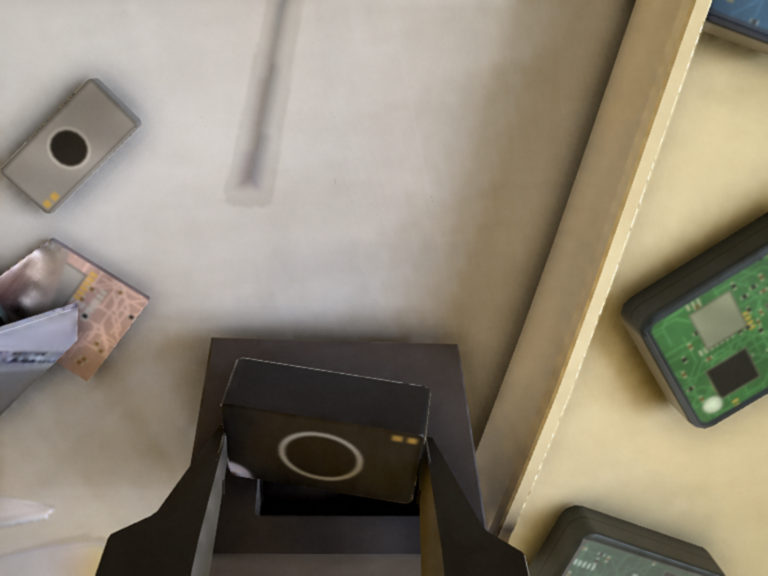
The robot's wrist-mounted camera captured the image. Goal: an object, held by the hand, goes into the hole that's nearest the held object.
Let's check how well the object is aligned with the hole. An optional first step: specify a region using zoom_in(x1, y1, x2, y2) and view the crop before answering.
zoom_in(100, 106, 570, 576)
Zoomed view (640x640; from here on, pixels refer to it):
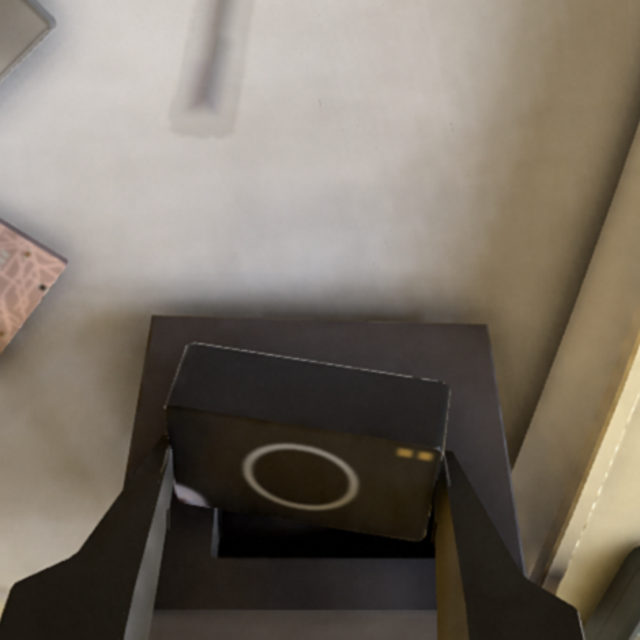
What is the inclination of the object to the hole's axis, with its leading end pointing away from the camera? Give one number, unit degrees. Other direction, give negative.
1
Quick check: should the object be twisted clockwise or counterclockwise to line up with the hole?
counterclockwise
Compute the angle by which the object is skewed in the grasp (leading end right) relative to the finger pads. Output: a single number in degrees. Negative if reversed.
2
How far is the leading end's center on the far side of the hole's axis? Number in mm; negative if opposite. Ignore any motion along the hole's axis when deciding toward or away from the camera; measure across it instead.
0
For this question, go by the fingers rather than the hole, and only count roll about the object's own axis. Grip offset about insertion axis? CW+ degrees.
+8°
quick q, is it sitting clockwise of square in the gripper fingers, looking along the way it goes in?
yes
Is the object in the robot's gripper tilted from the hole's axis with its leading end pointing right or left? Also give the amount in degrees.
0 deg
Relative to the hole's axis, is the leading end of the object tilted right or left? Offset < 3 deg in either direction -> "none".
none
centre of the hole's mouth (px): [336, 522]
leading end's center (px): [305, 490]
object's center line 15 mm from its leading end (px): [308, 431]
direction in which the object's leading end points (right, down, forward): [-0.08, 0.70, 0.71]
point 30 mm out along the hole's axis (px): [349, 401]
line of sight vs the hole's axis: 31 deg
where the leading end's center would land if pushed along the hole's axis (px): [304, 518]
